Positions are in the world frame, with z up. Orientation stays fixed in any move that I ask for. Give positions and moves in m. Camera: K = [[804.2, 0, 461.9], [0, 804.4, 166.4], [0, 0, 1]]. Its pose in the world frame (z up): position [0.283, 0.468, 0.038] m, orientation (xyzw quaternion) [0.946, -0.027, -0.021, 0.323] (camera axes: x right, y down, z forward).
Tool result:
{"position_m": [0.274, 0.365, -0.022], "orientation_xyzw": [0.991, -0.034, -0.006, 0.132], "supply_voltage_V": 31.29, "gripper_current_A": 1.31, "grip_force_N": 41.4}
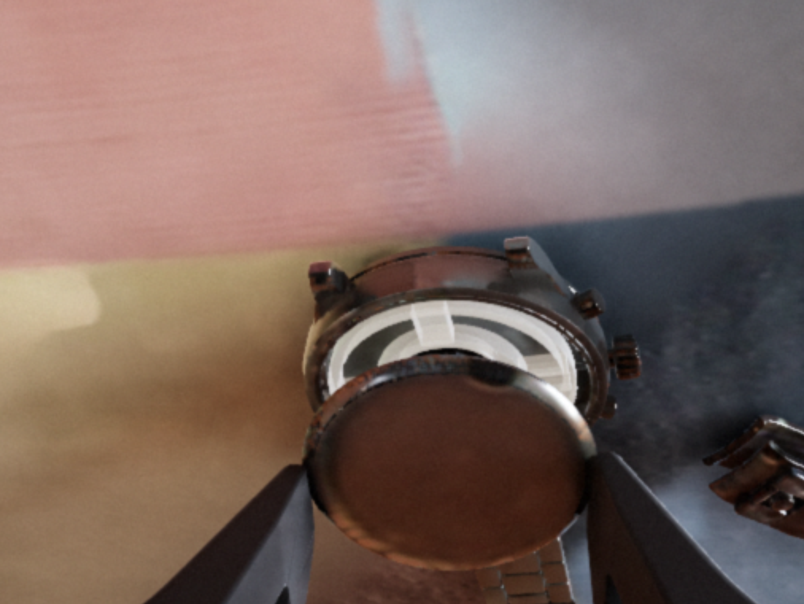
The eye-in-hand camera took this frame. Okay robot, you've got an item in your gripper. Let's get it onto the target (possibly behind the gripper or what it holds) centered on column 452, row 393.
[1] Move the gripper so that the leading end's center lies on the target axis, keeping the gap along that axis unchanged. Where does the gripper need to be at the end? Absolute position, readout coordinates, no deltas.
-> [0.274, 0.366, -0.022]
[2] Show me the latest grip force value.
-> 41.4 N
